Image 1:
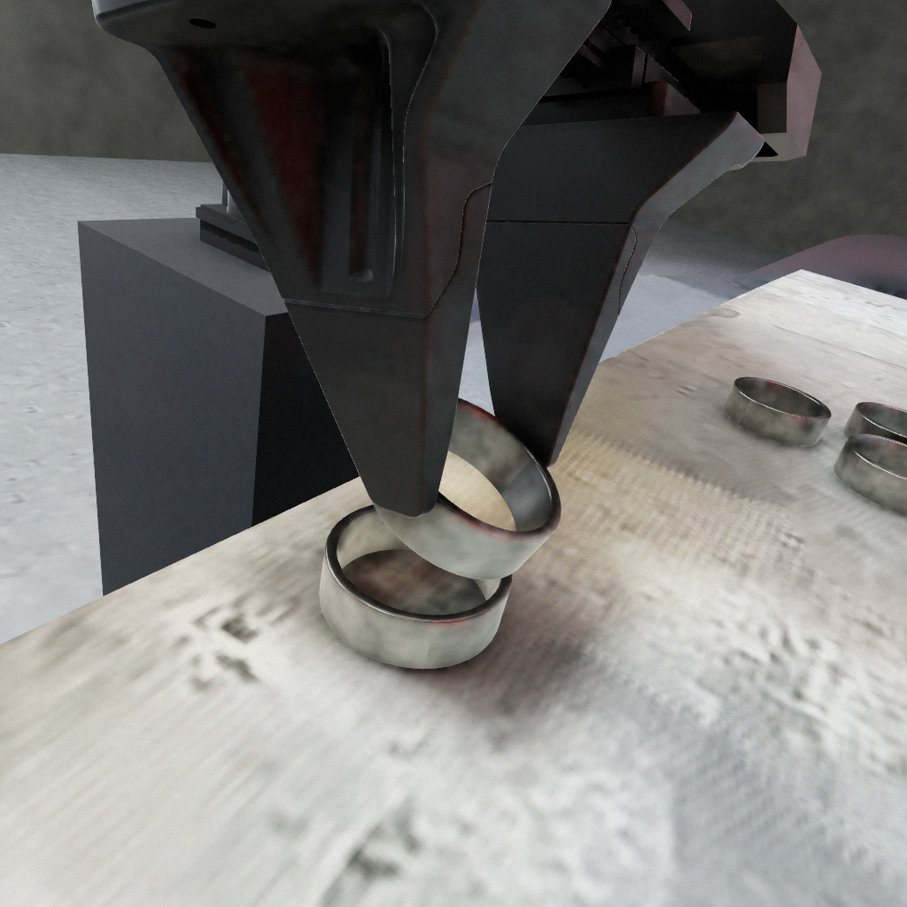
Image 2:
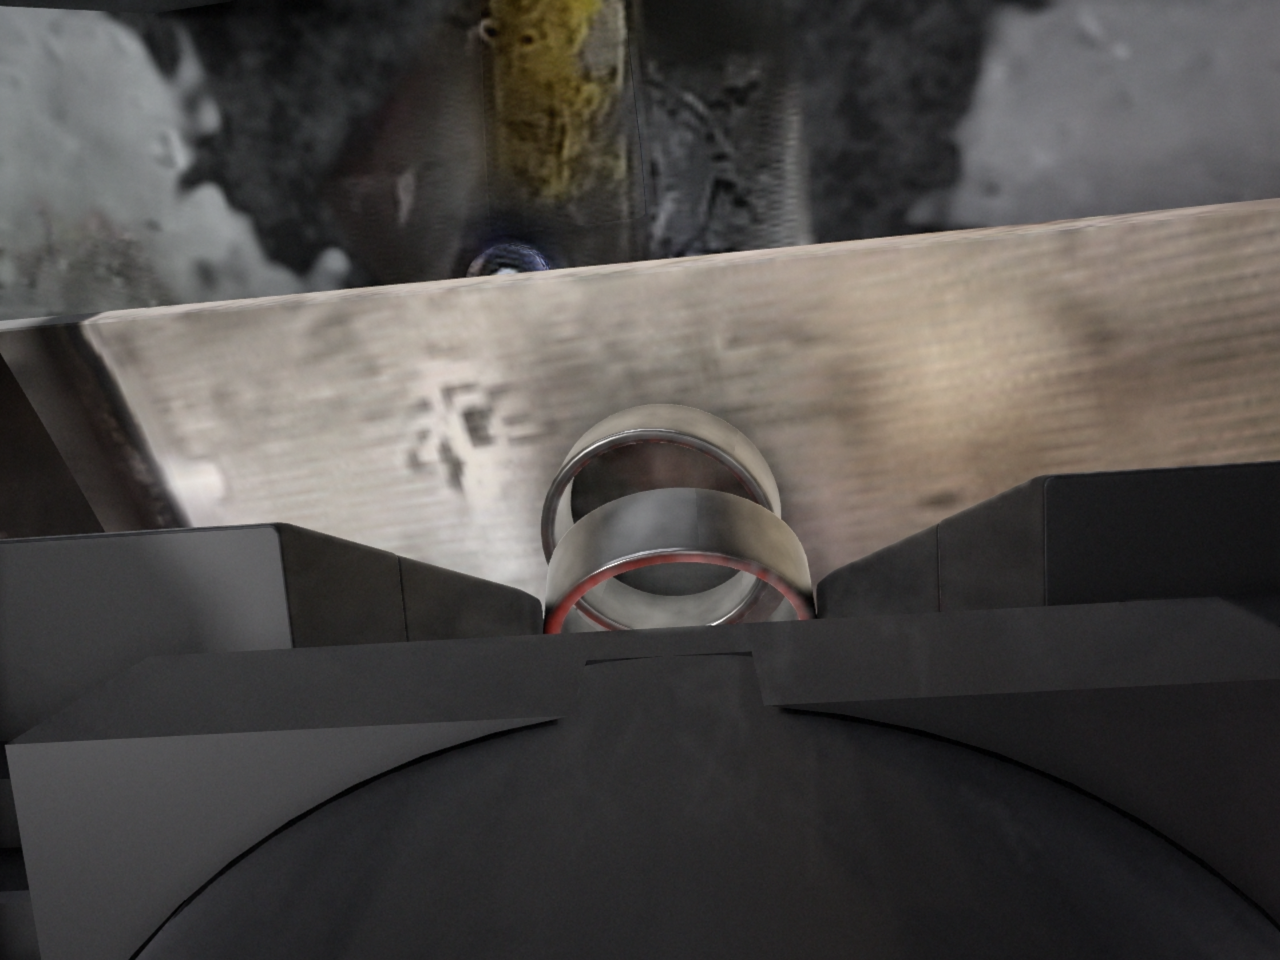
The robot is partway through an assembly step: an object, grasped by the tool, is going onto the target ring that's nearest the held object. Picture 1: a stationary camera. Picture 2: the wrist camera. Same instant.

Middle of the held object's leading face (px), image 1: [447, 501]
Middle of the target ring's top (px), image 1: [420, 554]
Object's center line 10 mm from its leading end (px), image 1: [475, 467]
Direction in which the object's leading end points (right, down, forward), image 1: [-0.52, 0.68, 0.51]
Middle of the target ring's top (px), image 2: [657, 541]
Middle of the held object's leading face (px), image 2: [677, 579]
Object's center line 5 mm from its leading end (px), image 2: [678, 606]
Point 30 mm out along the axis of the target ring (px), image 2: [626, 645]
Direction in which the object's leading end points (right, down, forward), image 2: [-0.01, -0.68, 0.73]
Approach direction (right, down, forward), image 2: [0.15, -0.39, 0.91]
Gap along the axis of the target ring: 11.5 mm
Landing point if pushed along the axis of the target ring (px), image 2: [686, 544]
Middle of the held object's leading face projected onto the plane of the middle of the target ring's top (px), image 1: [436, 547]
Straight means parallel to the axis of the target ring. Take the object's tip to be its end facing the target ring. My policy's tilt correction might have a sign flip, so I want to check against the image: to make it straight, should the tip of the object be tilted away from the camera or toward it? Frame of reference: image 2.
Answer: The tip should be tilted away from the camera.
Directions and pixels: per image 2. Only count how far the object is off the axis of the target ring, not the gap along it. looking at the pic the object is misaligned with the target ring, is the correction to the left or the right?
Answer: to the left
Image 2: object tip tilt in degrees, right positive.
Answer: -13
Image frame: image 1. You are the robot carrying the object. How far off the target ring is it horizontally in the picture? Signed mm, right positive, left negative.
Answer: +2.8 mm
